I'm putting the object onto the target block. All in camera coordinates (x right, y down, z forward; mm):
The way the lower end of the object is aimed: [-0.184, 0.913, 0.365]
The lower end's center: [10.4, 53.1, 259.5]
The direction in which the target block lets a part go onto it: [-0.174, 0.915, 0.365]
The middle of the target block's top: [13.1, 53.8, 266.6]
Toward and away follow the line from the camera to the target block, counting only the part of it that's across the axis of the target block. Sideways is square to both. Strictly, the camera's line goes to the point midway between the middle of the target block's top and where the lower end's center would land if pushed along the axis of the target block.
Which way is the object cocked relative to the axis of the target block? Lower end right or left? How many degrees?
1 degree left
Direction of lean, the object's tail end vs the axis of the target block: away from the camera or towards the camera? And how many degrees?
0 degrees
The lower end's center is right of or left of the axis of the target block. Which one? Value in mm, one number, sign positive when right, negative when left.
-2.2
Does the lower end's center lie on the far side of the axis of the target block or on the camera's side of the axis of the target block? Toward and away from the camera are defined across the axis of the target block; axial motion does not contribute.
Camera's side
